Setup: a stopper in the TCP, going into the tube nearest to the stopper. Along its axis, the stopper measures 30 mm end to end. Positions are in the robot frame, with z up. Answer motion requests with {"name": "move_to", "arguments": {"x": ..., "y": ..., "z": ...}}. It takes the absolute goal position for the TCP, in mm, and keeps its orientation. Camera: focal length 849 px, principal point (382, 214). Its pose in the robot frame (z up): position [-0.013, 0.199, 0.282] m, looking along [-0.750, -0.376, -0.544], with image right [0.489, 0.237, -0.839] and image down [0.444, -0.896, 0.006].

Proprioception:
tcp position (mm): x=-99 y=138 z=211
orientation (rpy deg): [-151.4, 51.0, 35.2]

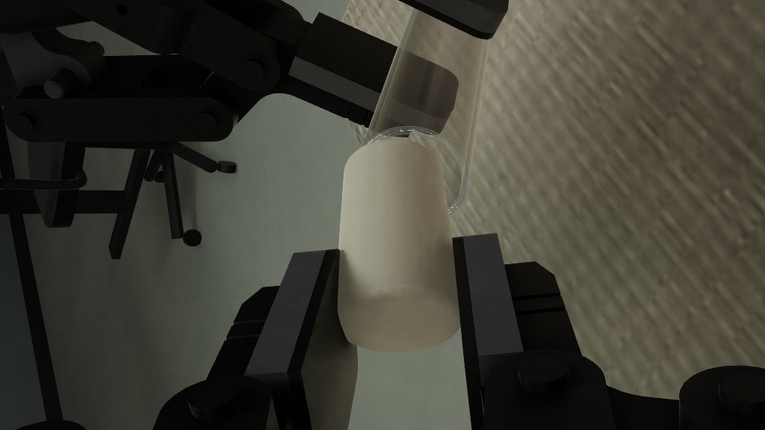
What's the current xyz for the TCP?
x=-99 y=138 z=211
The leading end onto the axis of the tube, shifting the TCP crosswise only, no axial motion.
{"name": "move_to", "arguments": {"x": -98, "y": 134, "z": 208}}
